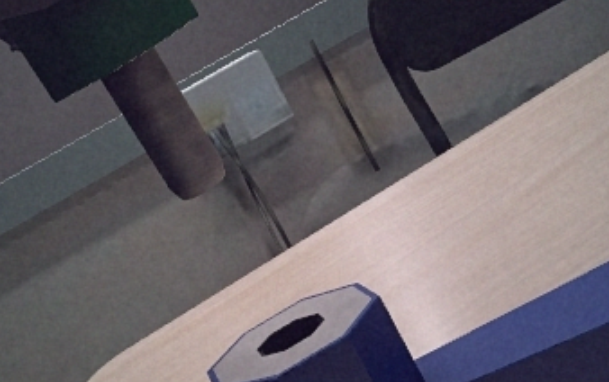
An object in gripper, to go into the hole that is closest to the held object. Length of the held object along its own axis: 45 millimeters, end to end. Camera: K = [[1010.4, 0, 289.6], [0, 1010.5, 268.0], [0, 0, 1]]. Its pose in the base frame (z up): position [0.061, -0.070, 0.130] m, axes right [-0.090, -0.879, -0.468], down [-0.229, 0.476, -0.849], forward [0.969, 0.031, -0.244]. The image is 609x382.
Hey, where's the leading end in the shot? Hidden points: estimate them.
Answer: (204, 187)
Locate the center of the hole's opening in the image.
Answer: (290, 334)
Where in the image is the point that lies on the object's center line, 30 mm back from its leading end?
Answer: (118, 49)
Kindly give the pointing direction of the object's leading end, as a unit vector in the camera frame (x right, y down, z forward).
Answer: [0.49, 0.81, 0.31]
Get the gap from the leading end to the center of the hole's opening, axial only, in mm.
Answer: 33.1 mm
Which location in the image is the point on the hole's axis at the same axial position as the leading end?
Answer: (207, 188)
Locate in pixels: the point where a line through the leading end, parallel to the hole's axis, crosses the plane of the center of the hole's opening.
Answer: (285, 331)
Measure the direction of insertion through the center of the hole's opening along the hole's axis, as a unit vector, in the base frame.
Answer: [0.00, 0.00, -1.00]
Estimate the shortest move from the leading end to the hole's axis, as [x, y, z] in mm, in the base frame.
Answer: [-3.3, -0.8, 0.0]
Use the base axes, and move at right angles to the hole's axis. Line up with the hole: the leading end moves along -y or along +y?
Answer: -y
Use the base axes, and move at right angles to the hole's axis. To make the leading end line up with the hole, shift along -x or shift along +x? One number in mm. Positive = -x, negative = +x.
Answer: 3.3
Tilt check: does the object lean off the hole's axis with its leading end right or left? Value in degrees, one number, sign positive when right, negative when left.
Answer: 2
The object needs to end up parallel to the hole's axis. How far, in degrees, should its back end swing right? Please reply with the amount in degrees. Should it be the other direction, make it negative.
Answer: 2
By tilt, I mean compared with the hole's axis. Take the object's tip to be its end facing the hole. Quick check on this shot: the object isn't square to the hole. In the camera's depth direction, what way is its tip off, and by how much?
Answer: Away from the camera, 4°
